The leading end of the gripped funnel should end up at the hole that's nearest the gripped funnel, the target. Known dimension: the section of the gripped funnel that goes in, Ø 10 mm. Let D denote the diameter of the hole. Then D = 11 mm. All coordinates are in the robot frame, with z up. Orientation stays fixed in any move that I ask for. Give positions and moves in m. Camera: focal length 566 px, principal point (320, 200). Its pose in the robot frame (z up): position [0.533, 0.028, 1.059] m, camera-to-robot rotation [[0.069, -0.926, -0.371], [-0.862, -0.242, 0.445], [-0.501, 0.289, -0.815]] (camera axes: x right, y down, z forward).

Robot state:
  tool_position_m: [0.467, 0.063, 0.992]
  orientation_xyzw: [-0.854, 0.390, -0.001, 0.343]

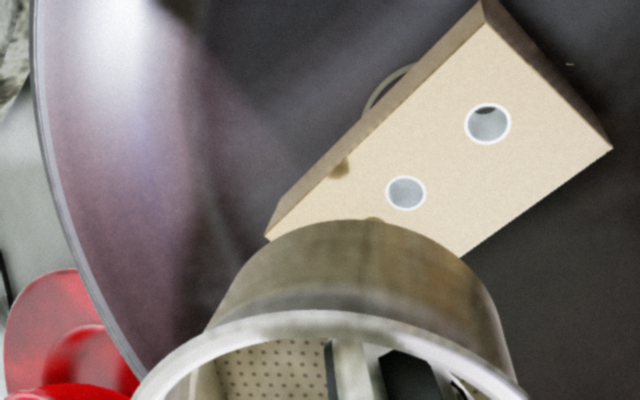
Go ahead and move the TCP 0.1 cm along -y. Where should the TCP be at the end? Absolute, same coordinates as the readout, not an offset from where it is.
[0.467, 0.062, 0.992]
